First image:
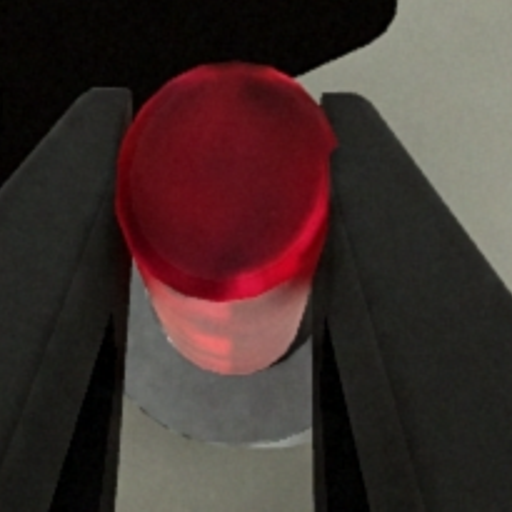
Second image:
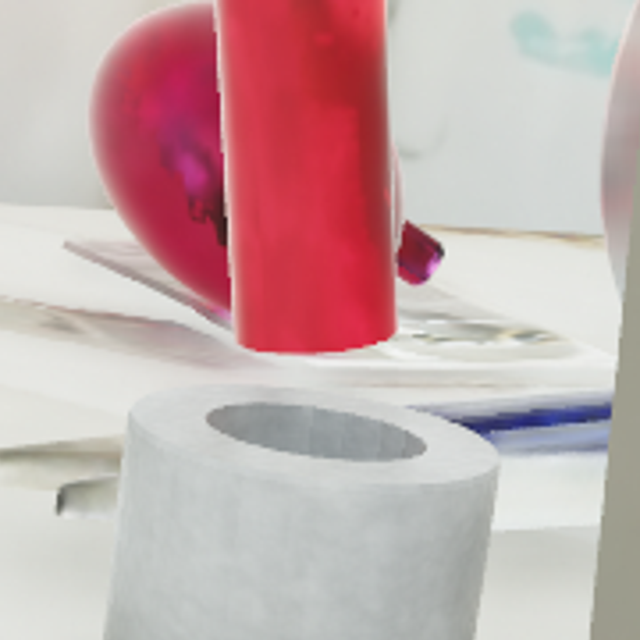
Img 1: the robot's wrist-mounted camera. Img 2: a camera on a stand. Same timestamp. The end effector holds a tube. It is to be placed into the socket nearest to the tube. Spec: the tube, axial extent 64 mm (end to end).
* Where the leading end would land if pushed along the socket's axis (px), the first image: x=242, y=311
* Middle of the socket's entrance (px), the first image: x=234, y=279
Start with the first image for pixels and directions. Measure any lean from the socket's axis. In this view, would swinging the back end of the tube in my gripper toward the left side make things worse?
No
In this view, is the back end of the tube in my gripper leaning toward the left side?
No
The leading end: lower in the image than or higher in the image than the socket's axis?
Lower
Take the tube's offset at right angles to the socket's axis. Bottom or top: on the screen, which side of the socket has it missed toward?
bottom
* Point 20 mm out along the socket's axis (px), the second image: x=348, y=190
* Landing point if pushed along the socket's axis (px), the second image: x=305, y=421
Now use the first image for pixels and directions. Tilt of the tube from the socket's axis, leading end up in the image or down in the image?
Down
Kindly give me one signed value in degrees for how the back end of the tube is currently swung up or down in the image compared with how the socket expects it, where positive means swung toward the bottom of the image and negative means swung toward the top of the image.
-2.1°
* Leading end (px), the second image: x=315, y=341
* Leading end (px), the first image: x=229, y=305
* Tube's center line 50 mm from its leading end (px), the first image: x=195, y=212
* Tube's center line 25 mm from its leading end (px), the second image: x=315, y=34
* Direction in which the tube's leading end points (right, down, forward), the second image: [-0.04, 0.94, 0.34]
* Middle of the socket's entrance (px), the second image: x=317, y=431
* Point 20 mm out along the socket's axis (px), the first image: x=195, y=257
